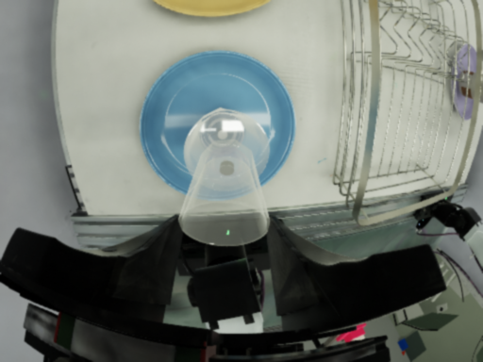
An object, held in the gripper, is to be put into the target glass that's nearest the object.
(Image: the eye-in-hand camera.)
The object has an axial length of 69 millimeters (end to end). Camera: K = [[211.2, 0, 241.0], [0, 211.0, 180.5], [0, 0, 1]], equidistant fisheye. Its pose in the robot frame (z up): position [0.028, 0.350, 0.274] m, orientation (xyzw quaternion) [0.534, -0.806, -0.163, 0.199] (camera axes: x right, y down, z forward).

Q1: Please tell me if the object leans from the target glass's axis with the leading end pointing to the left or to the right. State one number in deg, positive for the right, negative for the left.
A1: 11
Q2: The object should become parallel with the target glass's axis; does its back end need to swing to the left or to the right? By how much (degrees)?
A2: Right, 11 deg
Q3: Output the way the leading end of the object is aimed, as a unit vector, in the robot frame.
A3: [0.27, -0.24, -0.93]
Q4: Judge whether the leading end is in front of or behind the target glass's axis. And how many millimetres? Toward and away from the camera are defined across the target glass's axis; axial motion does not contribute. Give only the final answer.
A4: Behind, 0.3 mm
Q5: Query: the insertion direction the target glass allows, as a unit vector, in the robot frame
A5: [0.00, 0.00, -1.00]
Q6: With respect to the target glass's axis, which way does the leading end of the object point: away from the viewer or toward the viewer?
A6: Toward
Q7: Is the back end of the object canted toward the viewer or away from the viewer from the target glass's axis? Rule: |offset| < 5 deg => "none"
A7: Away
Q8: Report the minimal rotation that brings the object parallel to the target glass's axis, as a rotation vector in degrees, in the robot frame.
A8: [14, 16, 0]
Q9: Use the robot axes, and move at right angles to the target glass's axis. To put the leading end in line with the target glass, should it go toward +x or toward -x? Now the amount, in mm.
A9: +x, 0.1 mm
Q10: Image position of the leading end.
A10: [227, 159]
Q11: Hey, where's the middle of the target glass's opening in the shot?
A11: [227, 154]
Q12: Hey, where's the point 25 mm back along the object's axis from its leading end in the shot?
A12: [226, 180]
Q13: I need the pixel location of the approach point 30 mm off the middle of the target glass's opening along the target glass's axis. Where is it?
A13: [230, 167]
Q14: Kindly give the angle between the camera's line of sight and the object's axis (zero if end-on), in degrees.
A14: 42 deg
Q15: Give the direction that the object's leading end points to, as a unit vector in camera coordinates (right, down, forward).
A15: [-0.01, -0.75, 0.67]
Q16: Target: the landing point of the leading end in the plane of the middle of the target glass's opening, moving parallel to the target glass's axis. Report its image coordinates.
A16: [226, 154]
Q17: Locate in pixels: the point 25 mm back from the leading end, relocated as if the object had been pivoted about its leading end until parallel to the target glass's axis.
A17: [230, 171]
